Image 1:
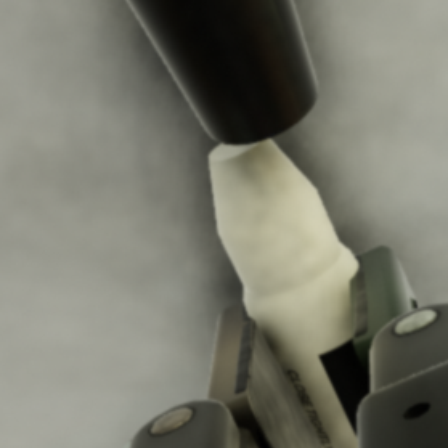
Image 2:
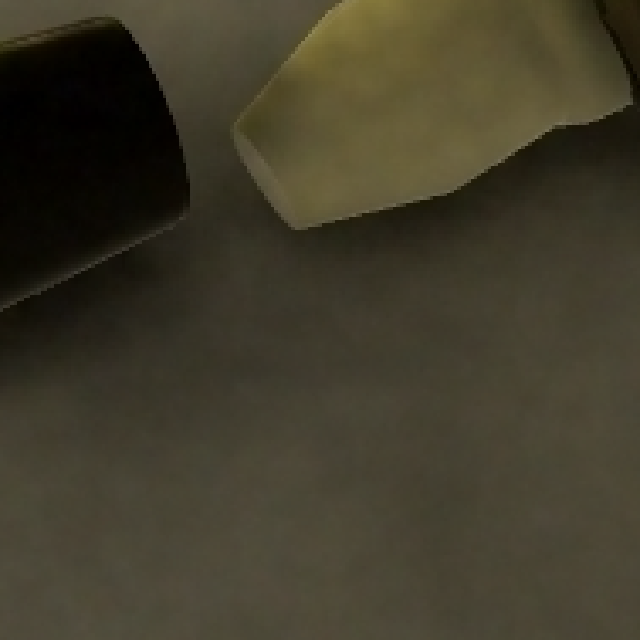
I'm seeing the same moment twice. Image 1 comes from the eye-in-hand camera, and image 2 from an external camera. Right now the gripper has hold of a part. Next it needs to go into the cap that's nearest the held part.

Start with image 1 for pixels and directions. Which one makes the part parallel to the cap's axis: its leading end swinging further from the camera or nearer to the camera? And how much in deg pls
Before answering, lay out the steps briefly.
Leading end at (236, 145)
30 mm back along its center line: (323, 332)
If it were straight, that would be at (313, 307)
The difference has a component of 30.9 px nearer to the camera
At about 4.43 px/mm, that's 30.9 / 4.43 = 7.0 mm
Its tail end leans asin(7.0 / 30) = 13° that way, so its leading end points further from the camera
Final answer: nearer, 13°
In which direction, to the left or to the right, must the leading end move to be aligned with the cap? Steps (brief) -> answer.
Leading end at (236, 145), cap at (261, 105)
Gap along the axis ≈ 6.4 mm
Pushed straight in, it lands at (217, 105)
Its miss has a component of 39.4 px to the left
Scale that way ≈ 8.03 px/mm
Offset = 39.4 / 8.03 = 4.9 mm
Final answer: right
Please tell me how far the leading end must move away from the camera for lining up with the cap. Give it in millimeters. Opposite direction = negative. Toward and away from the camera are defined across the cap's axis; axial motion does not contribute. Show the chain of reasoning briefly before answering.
Image 1: leading end at (236, 145), cap at (261, 105)
Image 2: leading end at (264, 178), cap at (137, 118)
Let g be the gap along the axis, d the offset away from image 1's camera, and s the offset to the right in image 1
s ≈ -4.9 mm
In image 1 it looks 3.3 mm out along the axis: 0.87 g - 0.49 d - 0.01 s = 3.3
In image 2 it looks 6.6 mm across the axis (down is positive): 0.83 d - 0.55 s = 6.6
Solving: g = 6.4 mm, d = 4.7 mm
Final answer: -4.7
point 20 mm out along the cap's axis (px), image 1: (314, 227)
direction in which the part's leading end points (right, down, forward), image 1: [-0.36, -0.80, -0.48]
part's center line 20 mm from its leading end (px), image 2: (510, 24)
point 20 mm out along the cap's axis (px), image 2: (396, 22)
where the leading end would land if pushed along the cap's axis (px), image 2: (178, 211)
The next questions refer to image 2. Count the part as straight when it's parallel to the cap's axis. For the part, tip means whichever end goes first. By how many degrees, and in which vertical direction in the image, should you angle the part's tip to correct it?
11° up
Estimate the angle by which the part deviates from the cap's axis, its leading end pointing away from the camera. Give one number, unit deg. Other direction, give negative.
8
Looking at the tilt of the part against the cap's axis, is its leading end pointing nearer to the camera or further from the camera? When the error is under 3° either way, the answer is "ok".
further
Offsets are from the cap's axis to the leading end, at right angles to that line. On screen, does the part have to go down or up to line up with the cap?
Up
